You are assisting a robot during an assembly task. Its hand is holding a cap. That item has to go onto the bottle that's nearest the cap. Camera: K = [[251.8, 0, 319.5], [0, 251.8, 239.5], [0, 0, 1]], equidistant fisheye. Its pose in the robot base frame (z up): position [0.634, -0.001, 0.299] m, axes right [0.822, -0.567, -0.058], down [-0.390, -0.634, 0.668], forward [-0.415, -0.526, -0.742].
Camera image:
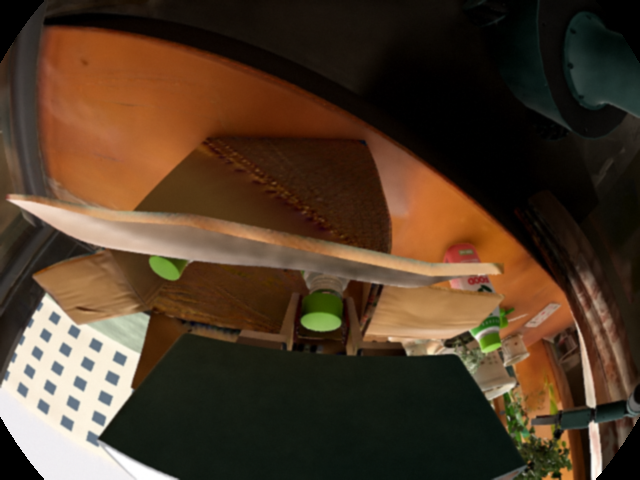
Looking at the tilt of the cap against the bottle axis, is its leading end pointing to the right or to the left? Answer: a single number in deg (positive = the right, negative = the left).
0
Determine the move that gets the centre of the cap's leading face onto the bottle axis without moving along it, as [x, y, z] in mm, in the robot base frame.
[2.3, -1.4, 0.0]
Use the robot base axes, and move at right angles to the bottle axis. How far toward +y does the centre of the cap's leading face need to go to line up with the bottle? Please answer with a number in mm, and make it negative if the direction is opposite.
-1
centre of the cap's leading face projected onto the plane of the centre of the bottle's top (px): (322, 298)
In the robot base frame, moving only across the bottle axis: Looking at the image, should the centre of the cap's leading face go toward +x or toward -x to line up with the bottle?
+x
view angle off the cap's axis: 58 degrees
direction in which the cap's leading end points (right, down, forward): [0.05, -0.68, 0.73]
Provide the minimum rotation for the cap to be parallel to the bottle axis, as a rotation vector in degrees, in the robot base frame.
[-1, 0, 0]
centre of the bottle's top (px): (325, 298)
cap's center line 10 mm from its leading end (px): (321, 315)
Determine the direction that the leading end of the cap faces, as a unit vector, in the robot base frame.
[0.01, 0.02, -1.00]
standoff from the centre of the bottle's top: 5 mm
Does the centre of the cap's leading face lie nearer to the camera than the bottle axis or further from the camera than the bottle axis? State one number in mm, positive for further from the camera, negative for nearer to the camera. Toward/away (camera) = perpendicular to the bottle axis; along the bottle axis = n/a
0
